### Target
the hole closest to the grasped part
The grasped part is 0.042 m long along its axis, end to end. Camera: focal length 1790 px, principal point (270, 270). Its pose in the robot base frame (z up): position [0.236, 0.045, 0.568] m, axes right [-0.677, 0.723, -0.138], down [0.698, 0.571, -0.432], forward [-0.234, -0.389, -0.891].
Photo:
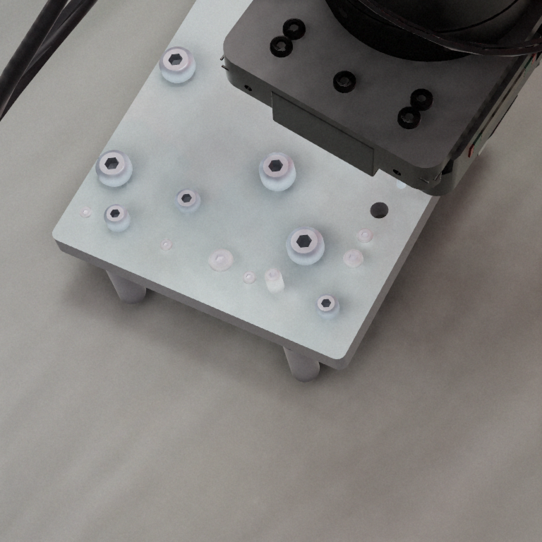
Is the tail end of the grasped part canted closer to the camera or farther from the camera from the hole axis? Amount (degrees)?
Hard to tell from this view: somewhere between 42° closer and 9° farther. A closer look or another angle would help.

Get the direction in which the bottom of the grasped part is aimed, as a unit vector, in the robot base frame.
[0.02, -0.20, -0.98]

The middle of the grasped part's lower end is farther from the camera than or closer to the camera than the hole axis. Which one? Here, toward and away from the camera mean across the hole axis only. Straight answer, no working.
Farther

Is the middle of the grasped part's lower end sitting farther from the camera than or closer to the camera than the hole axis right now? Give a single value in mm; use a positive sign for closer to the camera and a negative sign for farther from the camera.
-4.4

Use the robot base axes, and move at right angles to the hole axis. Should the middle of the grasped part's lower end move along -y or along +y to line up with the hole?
-y

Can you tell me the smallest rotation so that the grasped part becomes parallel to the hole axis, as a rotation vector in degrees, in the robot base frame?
[11, 1, 0]

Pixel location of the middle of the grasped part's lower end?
(401, 185)

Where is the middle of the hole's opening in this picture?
(379, 210)

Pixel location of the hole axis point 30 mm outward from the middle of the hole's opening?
(371, 166)

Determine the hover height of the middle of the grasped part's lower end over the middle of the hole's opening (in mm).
6.6

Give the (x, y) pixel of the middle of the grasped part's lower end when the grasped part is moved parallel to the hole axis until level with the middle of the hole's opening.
(402, 194)
